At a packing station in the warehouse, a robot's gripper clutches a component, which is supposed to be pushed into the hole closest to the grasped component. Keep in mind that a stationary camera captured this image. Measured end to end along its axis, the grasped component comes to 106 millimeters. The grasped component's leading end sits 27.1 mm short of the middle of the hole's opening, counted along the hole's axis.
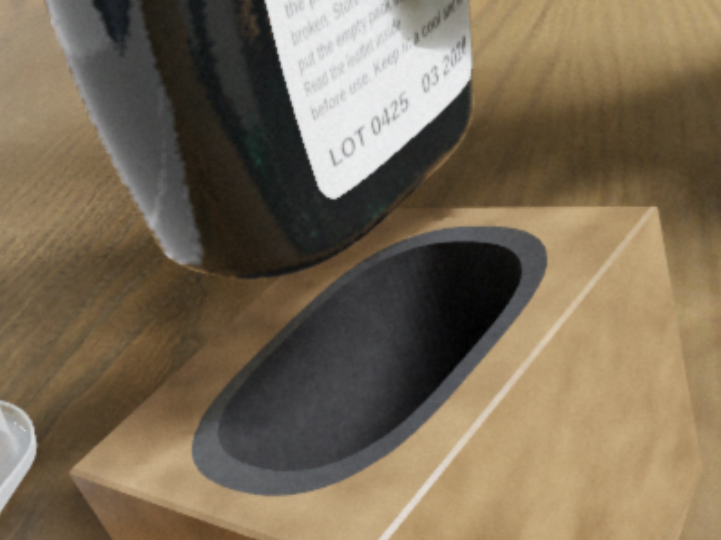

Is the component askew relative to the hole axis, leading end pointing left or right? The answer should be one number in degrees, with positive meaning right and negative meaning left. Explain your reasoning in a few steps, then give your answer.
Leading end at (322, 187)
20 mm back along its center line: (286, 40)
If it were straight, that would be at (267, 43)
The difference has a component of 18.2 px right
At about 8.3 px/mm, that's 18.2 / 8.3 = 2.2 mm
Its tail end leans asin(2.2 / 20) = 6° that way, so its leading end points left
=> -6
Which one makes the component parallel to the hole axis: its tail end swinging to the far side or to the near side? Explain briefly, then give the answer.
If it were straight, the component would be seen about 69° from end-on
It's seen about 64° from end-on
Its tail end leans 69 - 64 = 5° to the near side, so its leading end points to the far side
=> far side
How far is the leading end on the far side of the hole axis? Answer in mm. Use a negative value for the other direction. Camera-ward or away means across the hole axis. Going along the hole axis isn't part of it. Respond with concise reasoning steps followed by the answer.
Leading end at (322, 187), hole at (370, 343)
Gap along the axis ≈ 27.1 mm
Pushed straight in, it lands at (383, 348)
Its miss has a component of 9.2 px to the near side
Scale that way ≈ 3.39 px/mm
Offset = 9.2 / 3.39 = 2.7 mm
=> -2.7
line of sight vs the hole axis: 59 deg
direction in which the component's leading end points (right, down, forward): [0.27, 0.74, 0.62]
